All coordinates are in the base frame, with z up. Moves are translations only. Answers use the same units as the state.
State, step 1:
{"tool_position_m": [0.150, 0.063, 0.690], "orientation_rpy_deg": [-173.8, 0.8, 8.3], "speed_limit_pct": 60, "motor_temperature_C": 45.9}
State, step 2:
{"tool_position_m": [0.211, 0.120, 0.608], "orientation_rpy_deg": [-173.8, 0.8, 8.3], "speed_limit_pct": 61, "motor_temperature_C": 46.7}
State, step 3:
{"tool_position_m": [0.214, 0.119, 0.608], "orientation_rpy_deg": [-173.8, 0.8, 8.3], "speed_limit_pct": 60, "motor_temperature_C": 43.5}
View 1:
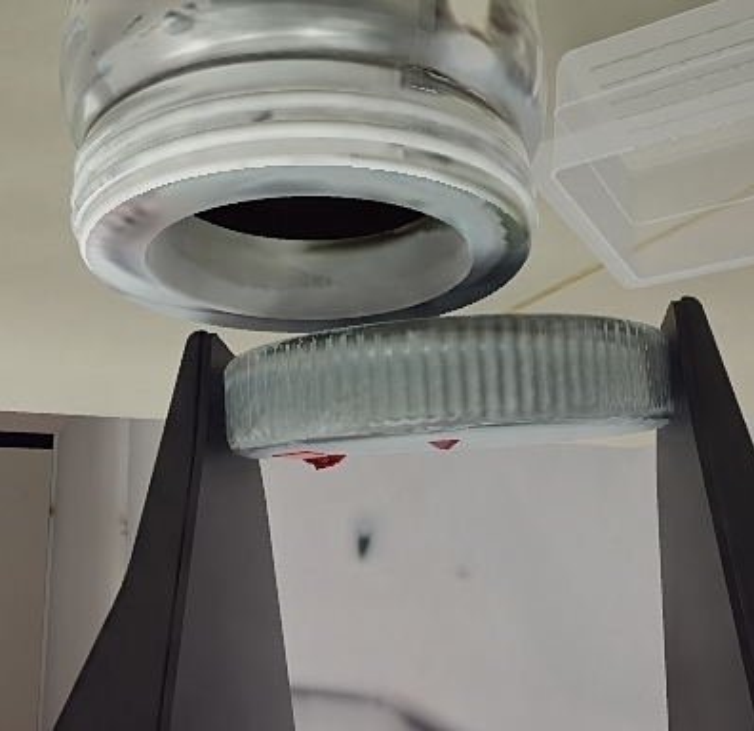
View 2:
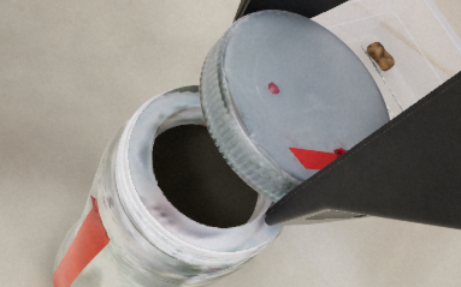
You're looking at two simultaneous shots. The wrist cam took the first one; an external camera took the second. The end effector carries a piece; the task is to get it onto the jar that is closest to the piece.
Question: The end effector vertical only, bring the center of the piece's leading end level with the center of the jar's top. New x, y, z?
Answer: [0.214, 0.119, 0.603]
